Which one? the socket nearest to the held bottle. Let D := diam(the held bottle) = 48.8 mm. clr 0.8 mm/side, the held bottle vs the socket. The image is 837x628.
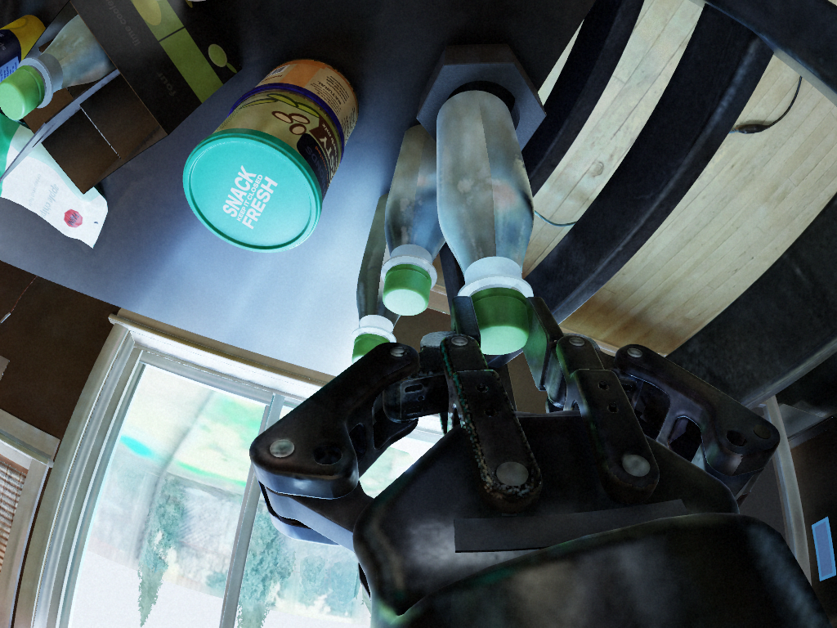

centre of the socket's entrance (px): [481, 115]
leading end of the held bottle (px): [474, 123]
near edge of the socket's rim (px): [479, 80]
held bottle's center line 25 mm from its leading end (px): [477, 143]
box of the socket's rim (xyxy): [443, 80, 519, 148]
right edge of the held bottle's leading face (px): [511, 121]
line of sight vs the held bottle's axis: 30°
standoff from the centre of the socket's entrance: 0.004 m
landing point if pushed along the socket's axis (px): [474, 120]

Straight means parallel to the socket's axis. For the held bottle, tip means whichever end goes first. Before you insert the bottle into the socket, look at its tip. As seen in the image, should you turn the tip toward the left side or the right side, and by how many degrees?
The right side, 3 degrees

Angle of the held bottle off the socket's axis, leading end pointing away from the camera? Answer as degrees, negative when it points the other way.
-4

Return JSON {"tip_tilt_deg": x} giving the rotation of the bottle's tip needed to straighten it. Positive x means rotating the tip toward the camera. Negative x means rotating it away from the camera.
{"tip_tilt_deg": -4}

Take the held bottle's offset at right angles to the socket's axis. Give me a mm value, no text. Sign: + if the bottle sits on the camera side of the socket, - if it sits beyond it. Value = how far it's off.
-4

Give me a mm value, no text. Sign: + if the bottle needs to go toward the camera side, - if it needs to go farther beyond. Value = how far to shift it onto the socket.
4

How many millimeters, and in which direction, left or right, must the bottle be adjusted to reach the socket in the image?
5 mm, right

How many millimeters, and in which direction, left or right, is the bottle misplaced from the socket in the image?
5 mm, left
